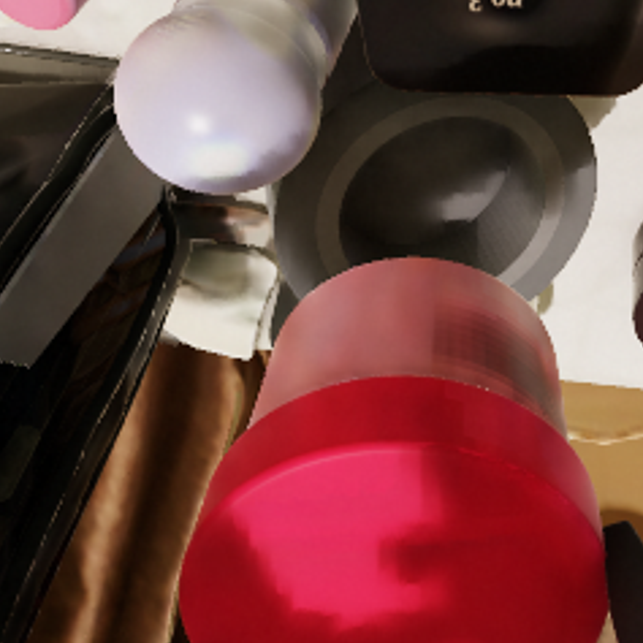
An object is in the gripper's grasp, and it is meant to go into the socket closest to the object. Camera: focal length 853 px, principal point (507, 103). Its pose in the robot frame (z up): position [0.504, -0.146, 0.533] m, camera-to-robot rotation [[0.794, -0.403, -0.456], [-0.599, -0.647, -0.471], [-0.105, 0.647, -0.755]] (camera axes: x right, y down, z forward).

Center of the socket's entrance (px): (446, 213)
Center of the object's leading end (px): (416, 374)
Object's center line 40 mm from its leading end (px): (399, 583)
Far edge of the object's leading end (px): (458, 474)
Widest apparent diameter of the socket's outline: 216 px
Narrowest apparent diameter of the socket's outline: 173 px
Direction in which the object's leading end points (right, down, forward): [-0.05, -0.39, 0.92]
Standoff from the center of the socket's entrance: 61.4 mm
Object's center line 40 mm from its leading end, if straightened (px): (488, 580)
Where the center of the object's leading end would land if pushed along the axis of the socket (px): (351, 193)
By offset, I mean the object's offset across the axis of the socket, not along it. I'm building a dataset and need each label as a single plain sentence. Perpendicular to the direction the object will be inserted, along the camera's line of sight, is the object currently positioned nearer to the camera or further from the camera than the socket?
It is positioned nearer to the camera.
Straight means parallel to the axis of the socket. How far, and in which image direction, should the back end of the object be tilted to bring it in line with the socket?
15.1° to the right
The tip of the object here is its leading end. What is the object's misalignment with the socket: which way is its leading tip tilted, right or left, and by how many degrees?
Right, 15.1 degrees
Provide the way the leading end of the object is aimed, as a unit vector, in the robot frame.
[-0.30, -0.16, -0.94]
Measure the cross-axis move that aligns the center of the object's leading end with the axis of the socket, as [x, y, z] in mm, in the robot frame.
[9.2, -22.2, -7.0]
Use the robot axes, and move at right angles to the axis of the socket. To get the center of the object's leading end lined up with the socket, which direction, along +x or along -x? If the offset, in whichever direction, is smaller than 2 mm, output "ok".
+x
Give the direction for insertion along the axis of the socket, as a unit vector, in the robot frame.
[-0.48, 0.08, -0.87]
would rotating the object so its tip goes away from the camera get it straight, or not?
no
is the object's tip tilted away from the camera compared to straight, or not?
yes
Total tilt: 17.3 degrees
